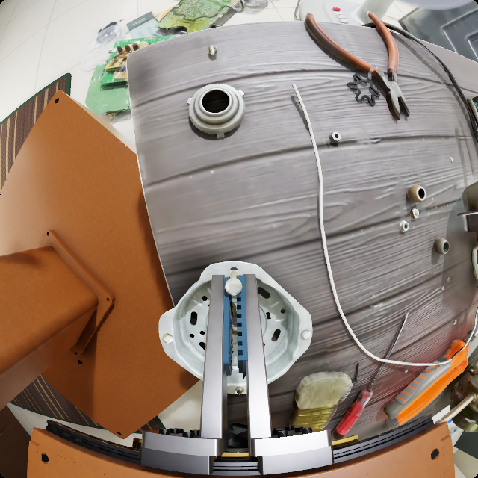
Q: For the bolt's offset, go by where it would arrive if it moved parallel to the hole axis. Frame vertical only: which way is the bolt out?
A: Toward the top
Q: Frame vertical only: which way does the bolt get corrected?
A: Toward the bottom
